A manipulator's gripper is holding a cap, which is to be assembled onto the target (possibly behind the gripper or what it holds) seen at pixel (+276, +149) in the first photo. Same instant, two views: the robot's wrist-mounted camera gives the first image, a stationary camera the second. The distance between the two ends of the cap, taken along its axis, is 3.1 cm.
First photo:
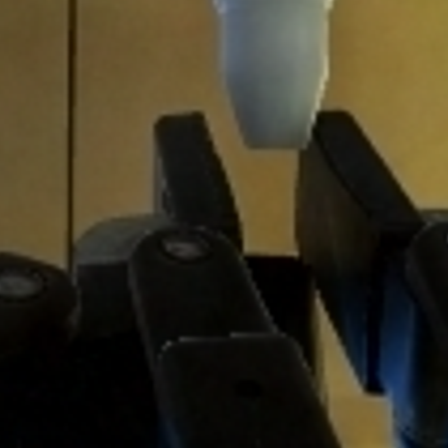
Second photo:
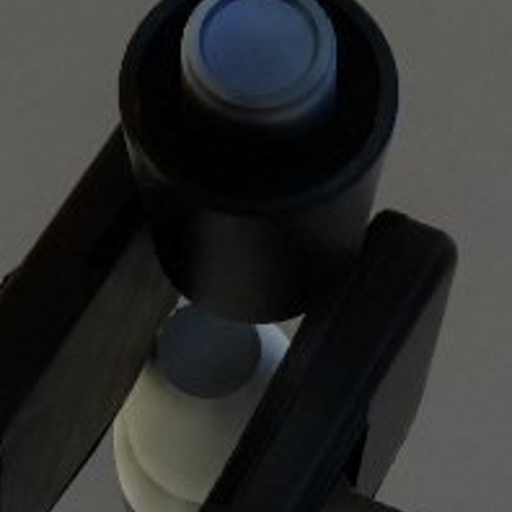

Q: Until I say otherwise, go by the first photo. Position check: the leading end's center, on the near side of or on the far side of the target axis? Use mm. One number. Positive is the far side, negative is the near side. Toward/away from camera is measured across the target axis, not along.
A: 4.9
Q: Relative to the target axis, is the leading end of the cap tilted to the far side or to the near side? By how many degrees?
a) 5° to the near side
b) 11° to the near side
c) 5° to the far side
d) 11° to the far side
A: a
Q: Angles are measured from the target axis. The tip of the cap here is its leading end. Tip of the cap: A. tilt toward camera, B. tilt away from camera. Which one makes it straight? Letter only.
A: B
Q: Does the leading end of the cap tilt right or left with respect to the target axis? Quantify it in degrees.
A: 0°
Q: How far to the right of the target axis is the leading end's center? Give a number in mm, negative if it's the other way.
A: -2.9
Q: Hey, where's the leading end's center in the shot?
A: (256, 261)
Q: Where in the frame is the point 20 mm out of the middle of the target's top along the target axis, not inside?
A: (278, 301)
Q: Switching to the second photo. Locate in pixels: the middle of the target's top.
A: (208, 349)
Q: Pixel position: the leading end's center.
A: (257, 231)
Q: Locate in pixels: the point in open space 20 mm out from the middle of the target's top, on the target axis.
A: (201, 263)
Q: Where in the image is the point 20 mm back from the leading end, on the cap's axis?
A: (258, 111)
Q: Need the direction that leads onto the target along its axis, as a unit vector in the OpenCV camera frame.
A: [0.01, 0.26, 0.97]
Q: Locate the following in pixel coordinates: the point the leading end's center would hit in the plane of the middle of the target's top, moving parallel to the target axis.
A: (260, 297)
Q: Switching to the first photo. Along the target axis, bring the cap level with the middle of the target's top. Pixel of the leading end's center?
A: (254, 150)
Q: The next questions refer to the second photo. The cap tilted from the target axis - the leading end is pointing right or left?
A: left
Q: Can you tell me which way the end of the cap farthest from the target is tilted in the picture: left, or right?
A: Right
